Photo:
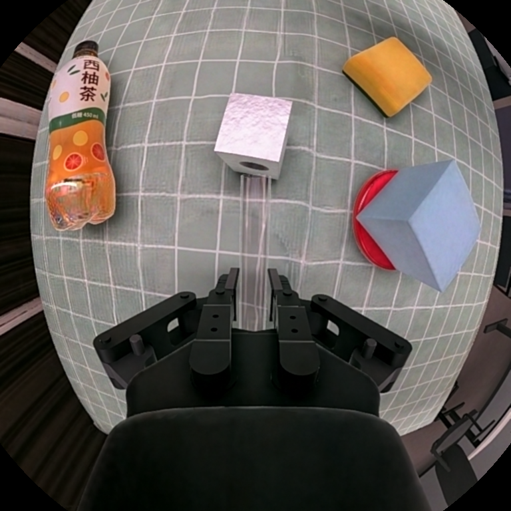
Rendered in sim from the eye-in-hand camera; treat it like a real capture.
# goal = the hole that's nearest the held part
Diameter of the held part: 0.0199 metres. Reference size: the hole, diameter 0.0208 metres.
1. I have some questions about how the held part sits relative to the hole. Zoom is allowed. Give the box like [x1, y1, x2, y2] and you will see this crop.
[210, 160, 350, 300]
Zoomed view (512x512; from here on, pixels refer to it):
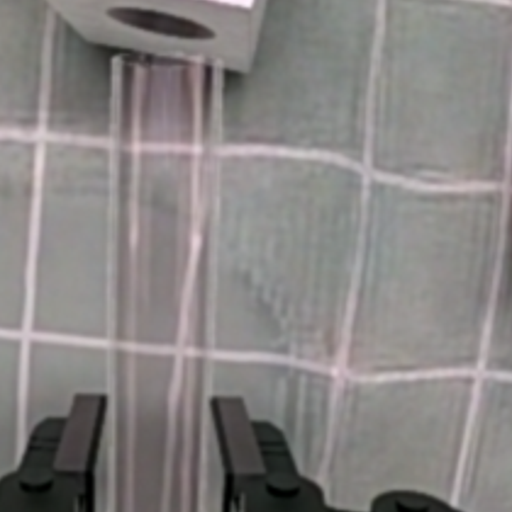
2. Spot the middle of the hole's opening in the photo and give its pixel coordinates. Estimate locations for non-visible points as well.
[160, 23]
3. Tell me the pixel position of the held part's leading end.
[167, 59]
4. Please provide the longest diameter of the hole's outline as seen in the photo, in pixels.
113
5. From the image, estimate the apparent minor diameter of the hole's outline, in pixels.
22
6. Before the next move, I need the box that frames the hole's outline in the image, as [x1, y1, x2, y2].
[106, 7, 216, 39]
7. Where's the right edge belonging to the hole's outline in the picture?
[215, 36]
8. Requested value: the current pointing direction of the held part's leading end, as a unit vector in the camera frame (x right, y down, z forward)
[0.03, -0.98, -0.22]
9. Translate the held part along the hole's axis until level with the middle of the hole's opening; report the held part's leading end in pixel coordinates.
[176, 24]
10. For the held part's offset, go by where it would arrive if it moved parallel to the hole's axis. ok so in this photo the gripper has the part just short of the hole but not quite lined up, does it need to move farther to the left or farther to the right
farther to the left
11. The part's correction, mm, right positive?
-3 mm
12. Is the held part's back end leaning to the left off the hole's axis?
No
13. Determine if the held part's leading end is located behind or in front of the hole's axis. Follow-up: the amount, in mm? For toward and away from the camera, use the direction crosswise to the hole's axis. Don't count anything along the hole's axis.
Unclear from this view: somewhere between 4 mm in front and 6 mm behind. I'd look again from closer, or from another side.
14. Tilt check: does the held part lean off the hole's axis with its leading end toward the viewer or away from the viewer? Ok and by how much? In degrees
1° toward
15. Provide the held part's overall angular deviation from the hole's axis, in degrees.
11
